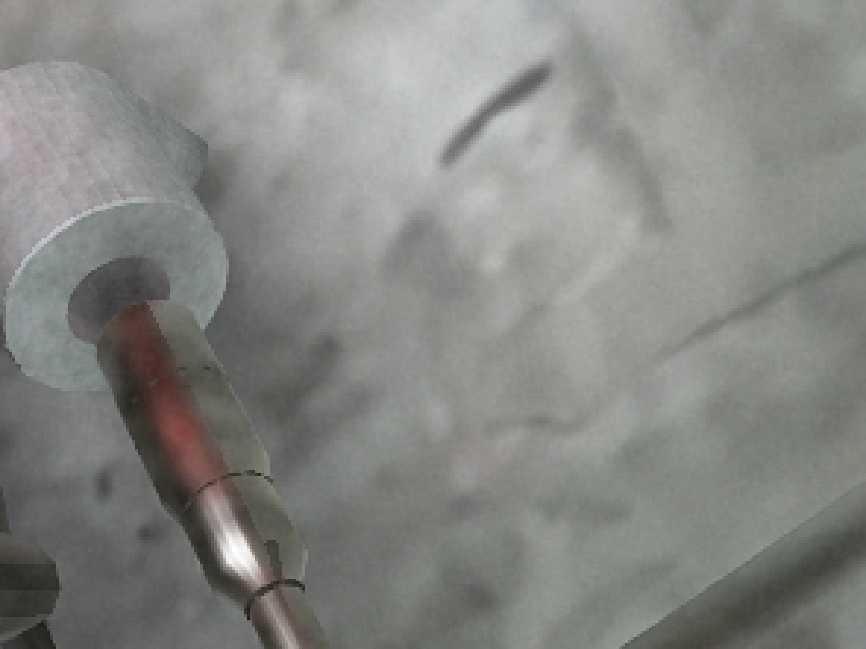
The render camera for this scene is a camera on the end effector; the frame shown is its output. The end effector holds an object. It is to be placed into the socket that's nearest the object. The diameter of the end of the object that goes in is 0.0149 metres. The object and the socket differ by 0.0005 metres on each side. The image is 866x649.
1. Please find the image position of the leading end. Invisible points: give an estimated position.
(145,338)
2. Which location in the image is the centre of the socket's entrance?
(119,302)
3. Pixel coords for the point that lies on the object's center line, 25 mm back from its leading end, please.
(212,474)
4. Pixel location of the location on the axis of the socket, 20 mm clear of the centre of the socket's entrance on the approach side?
(175,400)
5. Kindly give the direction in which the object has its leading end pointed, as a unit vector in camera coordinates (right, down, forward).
[-0.39, -0.79, 0.47]
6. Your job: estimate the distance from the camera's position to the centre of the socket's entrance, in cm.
18.7 cm
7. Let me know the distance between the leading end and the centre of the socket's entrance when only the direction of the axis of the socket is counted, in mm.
10.1
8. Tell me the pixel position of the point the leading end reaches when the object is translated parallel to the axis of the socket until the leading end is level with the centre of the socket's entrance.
(116,289)
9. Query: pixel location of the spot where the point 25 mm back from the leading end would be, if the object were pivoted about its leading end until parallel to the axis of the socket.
(221,470)
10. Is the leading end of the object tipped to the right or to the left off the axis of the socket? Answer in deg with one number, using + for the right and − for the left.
3
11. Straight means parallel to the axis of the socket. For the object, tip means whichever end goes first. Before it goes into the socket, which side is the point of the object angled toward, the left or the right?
It's angled toward the right.
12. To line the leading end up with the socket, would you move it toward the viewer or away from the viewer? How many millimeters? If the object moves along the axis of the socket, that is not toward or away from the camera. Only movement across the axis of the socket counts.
2.4 mm away
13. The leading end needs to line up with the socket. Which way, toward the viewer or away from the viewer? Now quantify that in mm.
2.4 mm away
